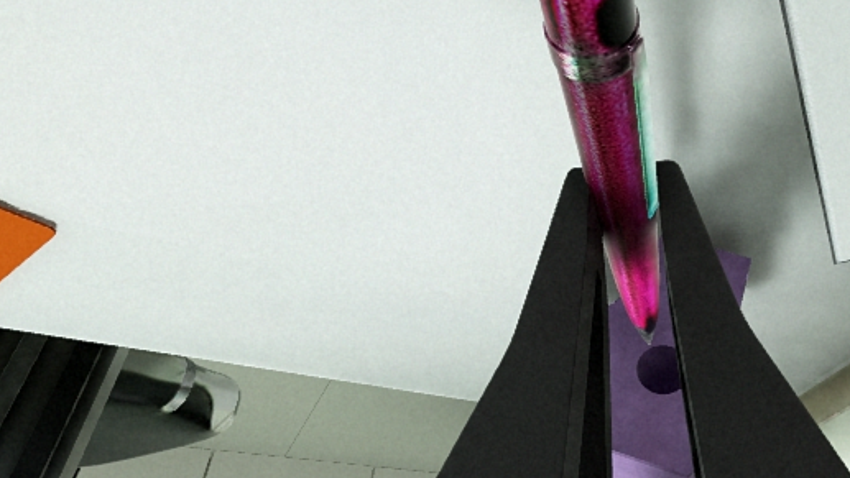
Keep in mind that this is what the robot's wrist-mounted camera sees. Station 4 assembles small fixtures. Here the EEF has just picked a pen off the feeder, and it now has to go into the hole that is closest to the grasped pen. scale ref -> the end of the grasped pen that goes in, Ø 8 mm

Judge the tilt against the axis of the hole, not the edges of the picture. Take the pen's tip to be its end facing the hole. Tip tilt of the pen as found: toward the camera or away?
As found, the tip is tilted 12° away from the camera.

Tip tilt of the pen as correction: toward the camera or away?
As correction, the tip should be tilted 12° toward the camera.

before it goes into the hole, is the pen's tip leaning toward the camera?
no

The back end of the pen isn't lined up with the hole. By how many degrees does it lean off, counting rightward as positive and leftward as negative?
-4°

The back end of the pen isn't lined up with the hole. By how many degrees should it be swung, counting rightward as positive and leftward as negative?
+4°

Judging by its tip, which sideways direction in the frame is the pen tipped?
Right

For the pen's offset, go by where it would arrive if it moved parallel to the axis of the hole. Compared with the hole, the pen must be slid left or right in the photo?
Right

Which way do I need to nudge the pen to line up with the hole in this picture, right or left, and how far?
Right, 4.1 mm

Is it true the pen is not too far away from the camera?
No
